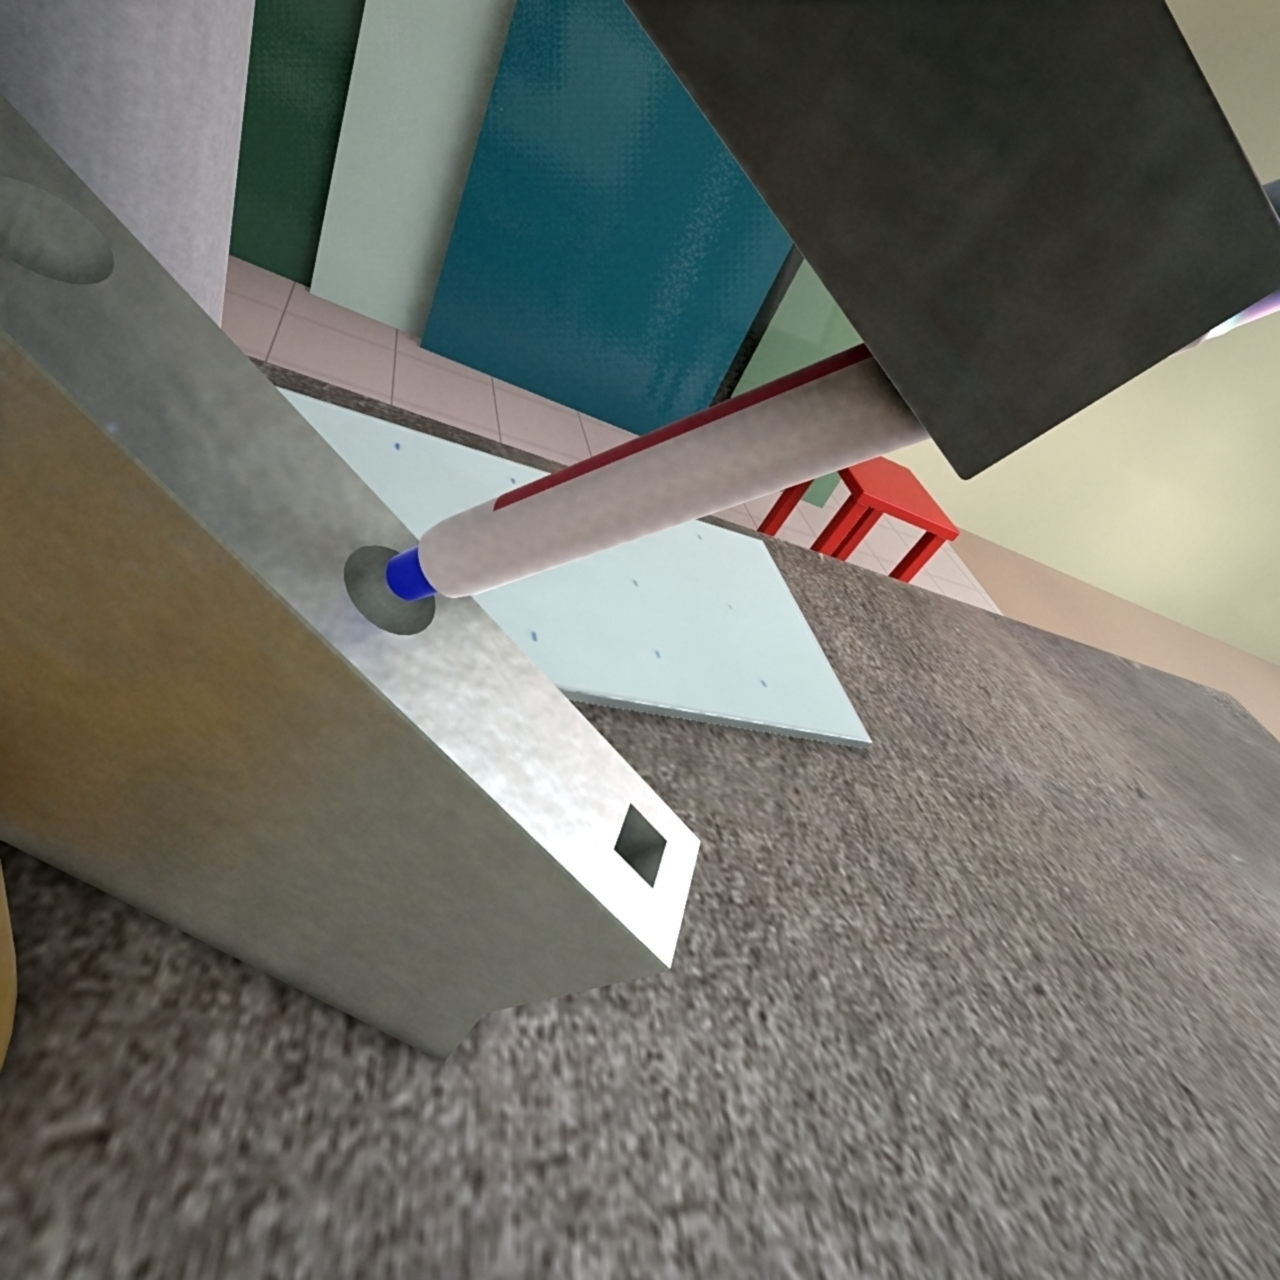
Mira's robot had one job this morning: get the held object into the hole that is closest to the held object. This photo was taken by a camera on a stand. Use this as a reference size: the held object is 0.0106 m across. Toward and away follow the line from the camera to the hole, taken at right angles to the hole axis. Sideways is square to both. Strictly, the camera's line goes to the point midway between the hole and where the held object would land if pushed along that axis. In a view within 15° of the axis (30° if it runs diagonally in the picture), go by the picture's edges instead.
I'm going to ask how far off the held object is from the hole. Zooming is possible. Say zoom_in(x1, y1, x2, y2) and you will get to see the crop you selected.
zoom_in(270, 300, 680, 710)
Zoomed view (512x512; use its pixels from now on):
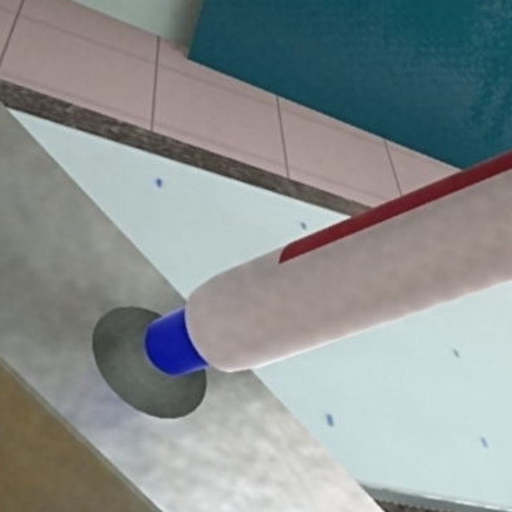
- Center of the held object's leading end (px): (164, 349)
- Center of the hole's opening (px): (152, 361)
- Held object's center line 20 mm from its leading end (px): (302, 296)
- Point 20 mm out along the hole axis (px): (263, 268)
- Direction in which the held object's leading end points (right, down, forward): [-0.86, 0.23, 0.46]
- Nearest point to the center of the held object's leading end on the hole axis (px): (157, 357)
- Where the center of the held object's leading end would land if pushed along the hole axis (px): (159, 353)
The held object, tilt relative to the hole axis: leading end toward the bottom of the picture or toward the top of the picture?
Up
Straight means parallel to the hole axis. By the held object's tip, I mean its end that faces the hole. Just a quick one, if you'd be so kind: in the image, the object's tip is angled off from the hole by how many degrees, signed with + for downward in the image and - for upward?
-13.6°
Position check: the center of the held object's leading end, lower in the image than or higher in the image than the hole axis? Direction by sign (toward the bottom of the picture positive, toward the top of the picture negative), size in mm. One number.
-0.2
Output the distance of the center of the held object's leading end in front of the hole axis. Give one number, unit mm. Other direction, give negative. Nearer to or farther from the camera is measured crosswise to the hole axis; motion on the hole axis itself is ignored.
-1.6
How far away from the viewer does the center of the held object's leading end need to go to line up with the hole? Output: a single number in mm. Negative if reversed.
-1.6
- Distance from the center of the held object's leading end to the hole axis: 1.6 mm
